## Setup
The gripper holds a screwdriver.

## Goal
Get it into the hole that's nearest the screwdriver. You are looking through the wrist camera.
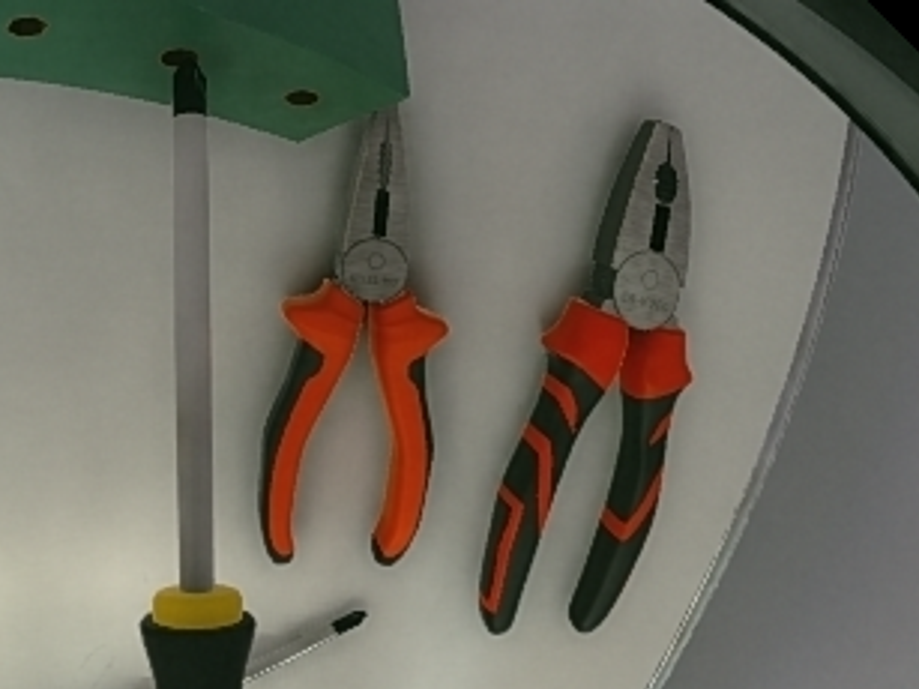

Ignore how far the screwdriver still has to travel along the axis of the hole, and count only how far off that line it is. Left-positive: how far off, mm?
-2 mm

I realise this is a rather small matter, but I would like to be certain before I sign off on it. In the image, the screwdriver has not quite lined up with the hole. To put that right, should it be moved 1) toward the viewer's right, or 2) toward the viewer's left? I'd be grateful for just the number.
2

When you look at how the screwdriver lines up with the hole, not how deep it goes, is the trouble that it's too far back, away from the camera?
No
